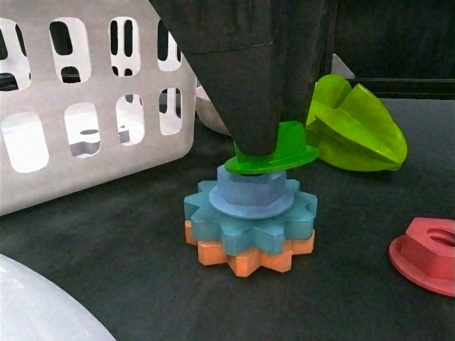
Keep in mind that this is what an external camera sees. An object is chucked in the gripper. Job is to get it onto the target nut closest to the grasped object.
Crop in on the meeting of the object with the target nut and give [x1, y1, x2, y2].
[170, 50, 390, 270]
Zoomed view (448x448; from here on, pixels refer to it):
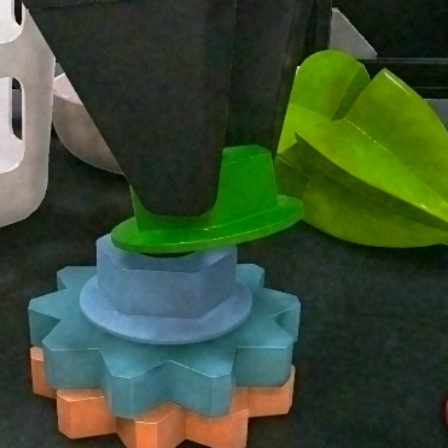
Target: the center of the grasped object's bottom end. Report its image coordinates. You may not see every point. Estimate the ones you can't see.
[206, 227]
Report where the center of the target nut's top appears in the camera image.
[166, 243]
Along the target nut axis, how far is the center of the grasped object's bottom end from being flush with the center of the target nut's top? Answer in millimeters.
6.1 mm
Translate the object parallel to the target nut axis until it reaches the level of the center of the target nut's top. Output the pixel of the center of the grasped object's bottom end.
[205, 257]
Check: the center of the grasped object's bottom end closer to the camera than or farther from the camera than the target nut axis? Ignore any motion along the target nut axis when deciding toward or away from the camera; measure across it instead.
closer
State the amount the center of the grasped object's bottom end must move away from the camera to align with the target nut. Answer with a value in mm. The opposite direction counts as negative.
6.2
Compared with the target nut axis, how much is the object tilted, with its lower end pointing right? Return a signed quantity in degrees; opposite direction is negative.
10.1
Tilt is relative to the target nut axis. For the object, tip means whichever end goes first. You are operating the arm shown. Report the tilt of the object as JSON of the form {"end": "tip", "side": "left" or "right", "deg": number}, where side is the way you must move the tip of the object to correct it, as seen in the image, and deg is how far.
{"end": "tip", "side": "left", "deg": 10.1}
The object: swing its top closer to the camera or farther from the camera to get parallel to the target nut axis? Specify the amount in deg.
9.5° closer
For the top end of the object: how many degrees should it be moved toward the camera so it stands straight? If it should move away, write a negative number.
+9.5°
